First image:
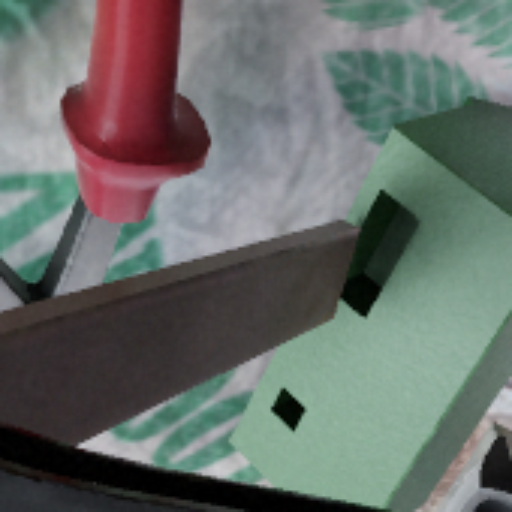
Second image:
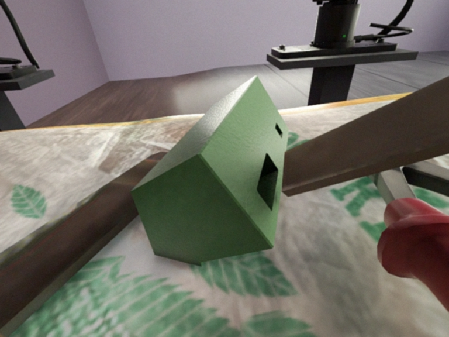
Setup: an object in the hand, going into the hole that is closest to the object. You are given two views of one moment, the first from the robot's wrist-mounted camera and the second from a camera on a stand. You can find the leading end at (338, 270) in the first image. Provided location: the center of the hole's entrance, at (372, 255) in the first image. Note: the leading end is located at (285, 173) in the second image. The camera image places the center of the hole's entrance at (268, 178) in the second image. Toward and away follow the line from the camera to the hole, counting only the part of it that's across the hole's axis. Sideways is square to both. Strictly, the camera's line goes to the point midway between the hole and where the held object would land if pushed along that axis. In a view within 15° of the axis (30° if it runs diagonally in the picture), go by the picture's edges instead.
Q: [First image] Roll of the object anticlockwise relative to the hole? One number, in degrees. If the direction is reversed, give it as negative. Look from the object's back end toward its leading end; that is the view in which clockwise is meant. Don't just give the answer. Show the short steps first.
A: Across its leading end, its midline runs from (324, 315) to (352, 223)
Matched to the hole, that would run from (313, 309) to (363, 229)
So it's rolled about 15° anticlockwise
Final answer: 15
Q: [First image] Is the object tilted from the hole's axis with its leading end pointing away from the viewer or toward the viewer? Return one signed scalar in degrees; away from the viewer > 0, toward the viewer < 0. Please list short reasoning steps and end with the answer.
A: If it were straight, the object would be seen about 38° from end-on
It's seen about 27° from end-on
Its back end leans 38 - 27 = 11° toward the viewer, so its leading end points away from the viewer
Final answer: 11
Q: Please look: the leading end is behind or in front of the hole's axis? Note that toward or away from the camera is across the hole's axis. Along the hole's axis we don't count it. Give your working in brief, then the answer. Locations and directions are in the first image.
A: The first image: leading end at (338, 270), hole at (372, 255)
The second image: leading end at (285, 173), hole at (268, 178)
Let g be the gap along the axis, d the offset away from the first image's camera, and s the offset downward in the first image
s ≈ 0.0 mm
In the first image it looks 7.7 mm out along the axis: 0.59 g + 0.81 d = 7.7
In the second image it looks 7.0 mm out along the axis: 0.92 g + 0.38 d + 0.01 s = 7.0
Solving: g = 5.3 mm, d = 5.7 mm
Final answer: behind
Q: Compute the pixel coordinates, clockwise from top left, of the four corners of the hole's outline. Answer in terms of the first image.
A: (381, 188), (421, 220), (365, 320), (328, 287)
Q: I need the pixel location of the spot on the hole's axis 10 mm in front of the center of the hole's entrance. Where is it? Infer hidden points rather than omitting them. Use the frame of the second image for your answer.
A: (292, 169)
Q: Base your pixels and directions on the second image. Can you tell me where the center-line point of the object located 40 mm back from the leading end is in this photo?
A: (401, 129)
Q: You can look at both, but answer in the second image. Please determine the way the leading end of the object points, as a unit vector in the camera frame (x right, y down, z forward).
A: [-0.65, 0.33, 0.69]
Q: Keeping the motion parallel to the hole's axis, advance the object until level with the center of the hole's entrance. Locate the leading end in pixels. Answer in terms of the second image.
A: (274, 177)
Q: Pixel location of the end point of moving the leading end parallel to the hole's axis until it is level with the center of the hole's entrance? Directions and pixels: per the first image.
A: (352, 264)
